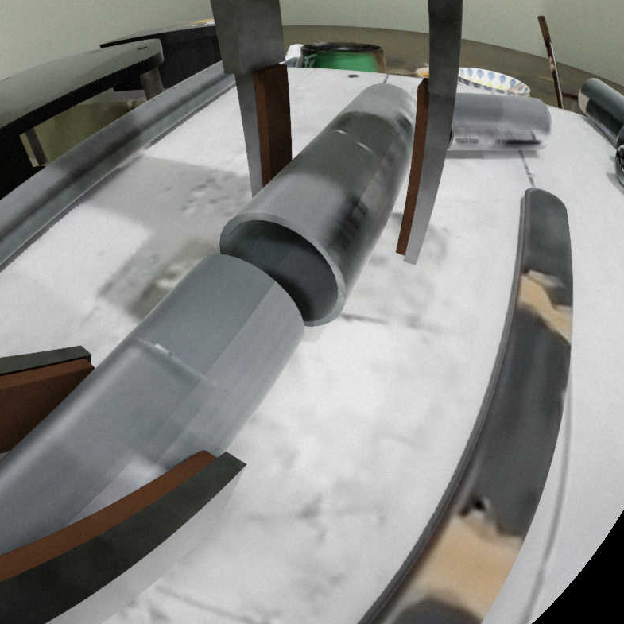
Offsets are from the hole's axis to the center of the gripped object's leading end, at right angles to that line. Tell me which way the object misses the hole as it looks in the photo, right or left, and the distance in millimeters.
Left, 1.2 millimeters
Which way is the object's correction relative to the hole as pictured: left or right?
Right
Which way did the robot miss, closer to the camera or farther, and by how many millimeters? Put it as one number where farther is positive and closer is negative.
-1.3 mm
